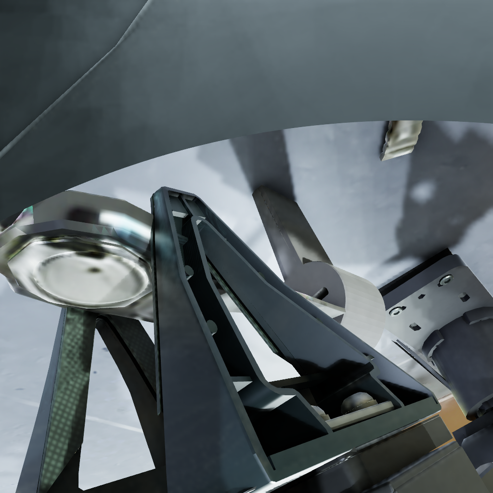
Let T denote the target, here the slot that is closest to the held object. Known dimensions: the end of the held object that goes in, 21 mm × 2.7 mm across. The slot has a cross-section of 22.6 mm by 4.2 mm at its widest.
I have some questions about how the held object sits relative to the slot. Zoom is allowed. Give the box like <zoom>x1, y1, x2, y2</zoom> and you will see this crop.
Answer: <zoom>170, 200, 400, 430</zoom>
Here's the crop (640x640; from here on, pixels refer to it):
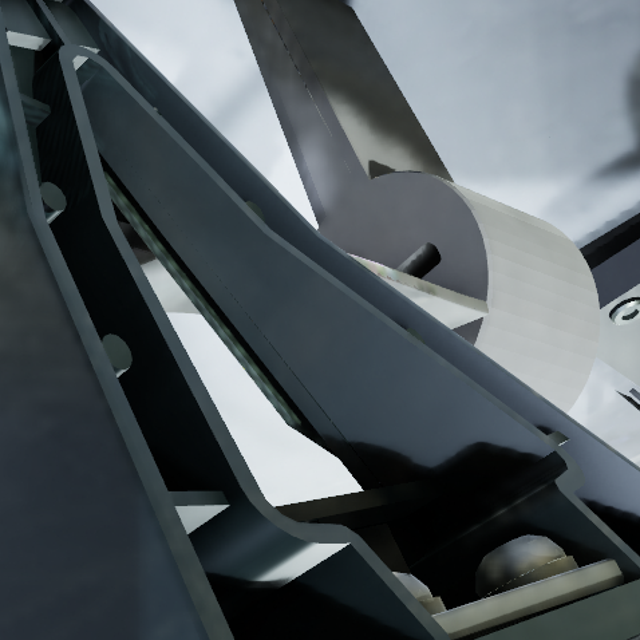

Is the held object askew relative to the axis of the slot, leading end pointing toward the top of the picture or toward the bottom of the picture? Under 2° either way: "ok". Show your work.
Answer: Leading end at (430, 332)
50 mm back along its center line: (162, 245)
If it were straight, that would be at (161, 251)
The difference has a component of 6.0 px toward the top of the picture
At about 8.52 px/mm, that's 6.0 / 8.52 = 0.7 mm
Its back end leans asin(0.7 / 50) = 1° that way, so its leading end points toward the bottom of the picture
=> ok

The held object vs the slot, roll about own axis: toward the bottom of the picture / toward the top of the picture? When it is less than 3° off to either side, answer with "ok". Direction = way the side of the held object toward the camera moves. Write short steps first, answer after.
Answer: Across its leading end, its midline runs from (429, 325) to (431, 339)
Matched to the slot, that would run from (427, 326) to (433, 338)
So it's rolled about 16° toward the bottom of the picture
=> down

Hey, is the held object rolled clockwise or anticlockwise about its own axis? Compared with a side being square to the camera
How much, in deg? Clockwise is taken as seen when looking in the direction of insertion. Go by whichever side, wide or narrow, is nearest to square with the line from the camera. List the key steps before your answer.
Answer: Across its leading end, its midline runs from (429, 325) to (431, 339)
Square to the camera, that would run from (432, 325) to (428, 339)
So it's rolled about 34° anticlockwise
=> 34° anticlockwise

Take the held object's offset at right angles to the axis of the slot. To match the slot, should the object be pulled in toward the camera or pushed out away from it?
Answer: Pushed out

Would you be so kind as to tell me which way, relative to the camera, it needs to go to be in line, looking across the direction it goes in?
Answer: Away from the camera

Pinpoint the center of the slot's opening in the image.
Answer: (383, 295)

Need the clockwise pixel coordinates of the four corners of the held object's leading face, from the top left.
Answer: (374, 349), (487, 300), (490, 314), (376, 363)

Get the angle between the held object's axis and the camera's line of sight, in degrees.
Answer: 41

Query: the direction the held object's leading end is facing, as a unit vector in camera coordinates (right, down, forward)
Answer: [0.73, 0.30, 0.62]

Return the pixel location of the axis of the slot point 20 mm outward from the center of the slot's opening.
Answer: (288, 265)

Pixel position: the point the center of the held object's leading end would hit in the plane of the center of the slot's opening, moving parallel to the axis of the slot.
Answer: (434, 333)
